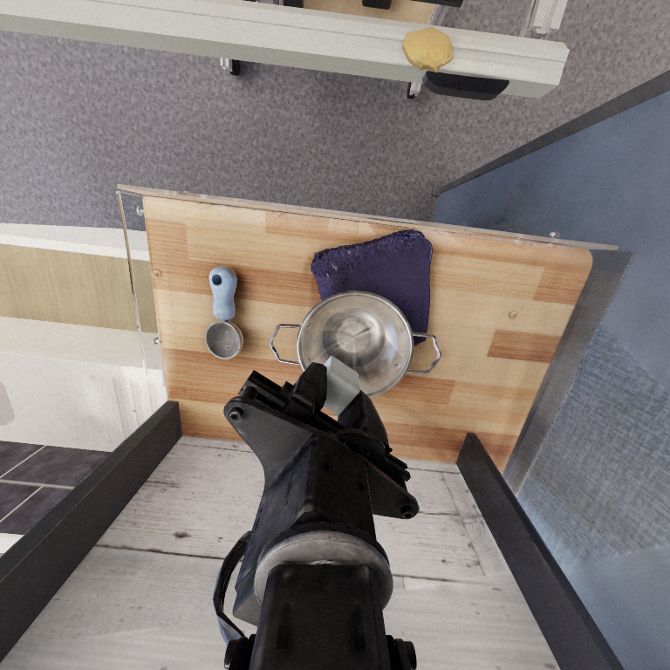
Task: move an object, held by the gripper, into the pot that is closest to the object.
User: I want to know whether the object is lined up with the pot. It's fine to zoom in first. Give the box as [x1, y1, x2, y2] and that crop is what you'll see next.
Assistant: [210, 220, 470, 480]
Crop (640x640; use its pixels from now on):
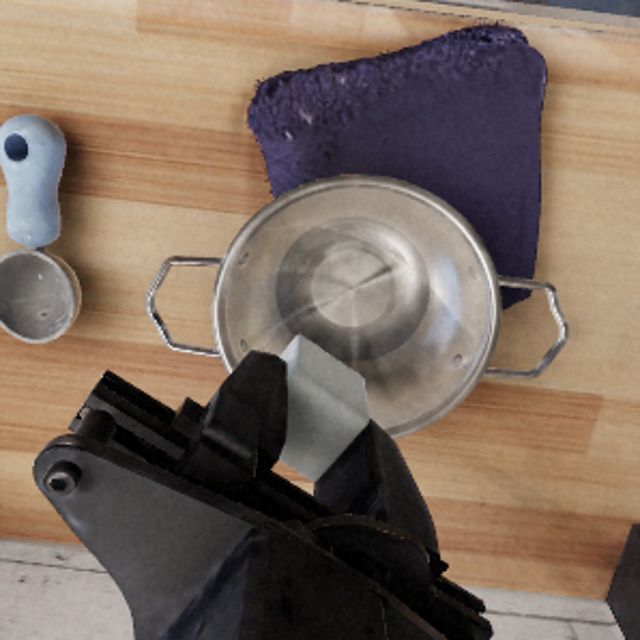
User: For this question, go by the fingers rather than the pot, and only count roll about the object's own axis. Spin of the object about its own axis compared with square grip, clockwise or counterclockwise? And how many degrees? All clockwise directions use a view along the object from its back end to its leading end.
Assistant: 1° clockwise
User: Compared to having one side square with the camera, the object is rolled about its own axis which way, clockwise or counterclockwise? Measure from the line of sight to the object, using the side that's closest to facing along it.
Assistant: clockwise
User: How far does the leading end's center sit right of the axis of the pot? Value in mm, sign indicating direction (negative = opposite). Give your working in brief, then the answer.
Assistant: Leading end at (307, 384), pot at (356, 321)
Gap along the axis ≈ 34.1 mm
Pushed straight in, it lands at (309, 335)
Its miss has a component of 47.3 px left
Scale that way ≈ 2.95 px/mm
Offset = 47.3 / 2.95 = 16.0 mm
Final answer: -16.0
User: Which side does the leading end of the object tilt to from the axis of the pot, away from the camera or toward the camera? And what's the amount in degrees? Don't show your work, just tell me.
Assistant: 1° away
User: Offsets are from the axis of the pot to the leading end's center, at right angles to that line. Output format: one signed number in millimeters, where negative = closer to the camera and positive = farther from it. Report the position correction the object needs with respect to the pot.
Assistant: -4.8
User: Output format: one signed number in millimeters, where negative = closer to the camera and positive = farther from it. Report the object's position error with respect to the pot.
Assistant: 4.8
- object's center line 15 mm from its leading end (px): (306, 411)
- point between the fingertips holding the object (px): (298, 418)
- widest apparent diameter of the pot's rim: 267 px
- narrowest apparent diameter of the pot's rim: 247 px
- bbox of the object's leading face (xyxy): [249, 331, 366, 435]
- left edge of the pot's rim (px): (221, 326)
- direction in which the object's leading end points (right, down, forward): [0.02, -0.33, 0.94]
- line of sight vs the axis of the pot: 24°
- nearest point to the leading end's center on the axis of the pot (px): (362, 368)
